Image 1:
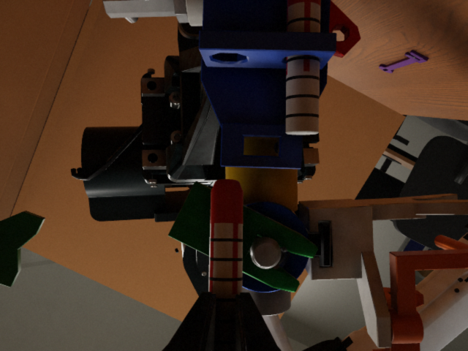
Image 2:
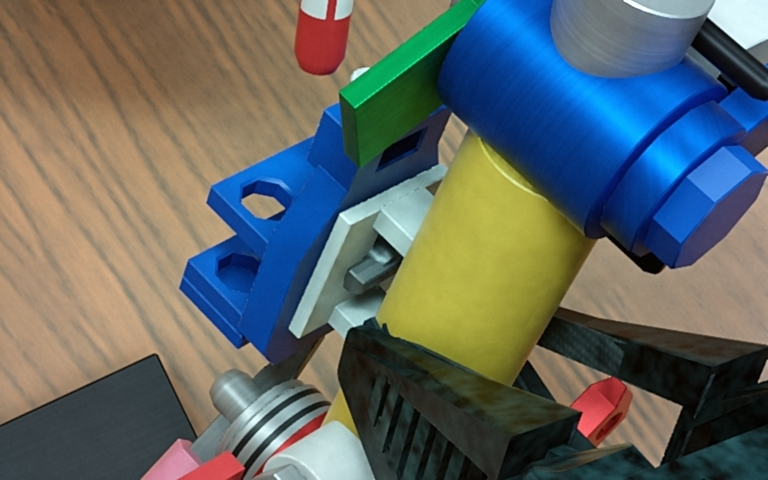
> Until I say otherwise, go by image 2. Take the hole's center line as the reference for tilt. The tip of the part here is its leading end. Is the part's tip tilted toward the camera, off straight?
Yes.
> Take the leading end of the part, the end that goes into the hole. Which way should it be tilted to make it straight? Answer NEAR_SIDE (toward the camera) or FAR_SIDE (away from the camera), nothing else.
FAR_SIDE
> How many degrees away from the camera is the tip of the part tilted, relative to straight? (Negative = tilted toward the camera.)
-8°
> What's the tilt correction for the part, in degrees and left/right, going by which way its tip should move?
11° left
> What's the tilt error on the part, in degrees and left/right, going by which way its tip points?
11° right
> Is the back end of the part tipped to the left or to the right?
left
